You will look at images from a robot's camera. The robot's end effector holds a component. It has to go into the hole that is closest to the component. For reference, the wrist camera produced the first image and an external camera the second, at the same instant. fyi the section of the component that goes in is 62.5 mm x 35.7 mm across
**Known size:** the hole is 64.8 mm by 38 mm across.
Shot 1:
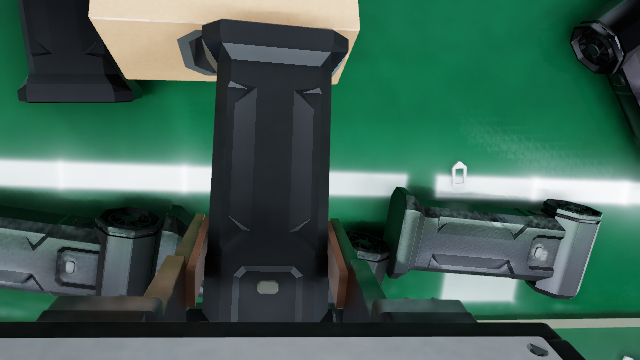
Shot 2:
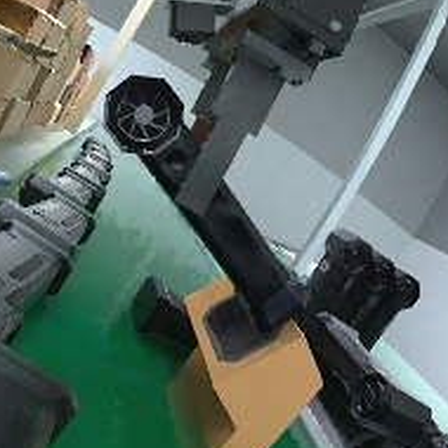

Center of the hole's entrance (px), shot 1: (258, 56)
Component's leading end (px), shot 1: (276, 41)
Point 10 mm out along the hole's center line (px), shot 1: (258, 74)
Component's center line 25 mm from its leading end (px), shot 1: (273, 95)
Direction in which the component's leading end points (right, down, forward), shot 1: [0.03, -0.99, 0.11]
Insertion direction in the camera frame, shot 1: [-0.05, -0.97, 0.23]
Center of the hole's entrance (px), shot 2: (239, 321)
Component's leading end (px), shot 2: (274, 300)
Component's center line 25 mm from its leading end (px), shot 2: (253, 269)
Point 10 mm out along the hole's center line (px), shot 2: (233, 309)
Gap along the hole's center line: 5.6 mm
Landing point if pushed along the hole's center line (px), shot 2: (277, 307)
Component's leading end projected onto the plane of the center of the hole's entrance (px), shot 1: (275, 30)
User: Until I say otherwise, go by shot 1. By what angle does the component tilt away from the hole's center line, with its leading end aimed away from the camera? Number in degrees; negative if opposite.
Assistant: -7
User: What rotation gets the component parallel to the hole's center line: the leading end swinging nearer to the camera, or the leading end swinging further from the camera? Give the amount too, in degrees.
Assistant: 7 deg further
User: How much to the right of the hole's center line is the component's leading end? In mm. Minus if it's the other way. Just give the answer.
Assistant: +8.6
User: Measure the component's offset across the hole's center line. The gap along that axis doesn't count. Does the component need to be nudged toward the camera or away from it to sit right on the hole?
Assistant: Away from it
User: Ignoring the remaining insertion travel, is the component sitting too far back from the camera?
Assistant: No.
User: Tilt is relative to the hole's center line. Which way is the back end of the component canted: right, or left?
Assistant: It's canted left.
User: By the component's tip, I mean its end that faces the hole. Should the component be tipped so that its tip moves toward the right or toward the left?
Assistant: Its tip should move toward the left.
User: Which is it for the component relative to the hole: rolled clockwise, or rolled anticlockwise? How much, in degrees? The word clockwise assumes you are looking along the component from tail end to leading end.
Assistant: 0 deg
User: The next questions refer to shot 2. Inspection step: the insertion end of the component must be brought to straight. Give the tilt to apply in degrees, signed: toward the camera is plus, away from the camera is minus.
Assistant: -3°
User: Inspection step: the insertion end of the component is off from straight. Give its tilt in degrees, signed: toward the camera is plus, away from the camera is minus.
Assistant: 3°
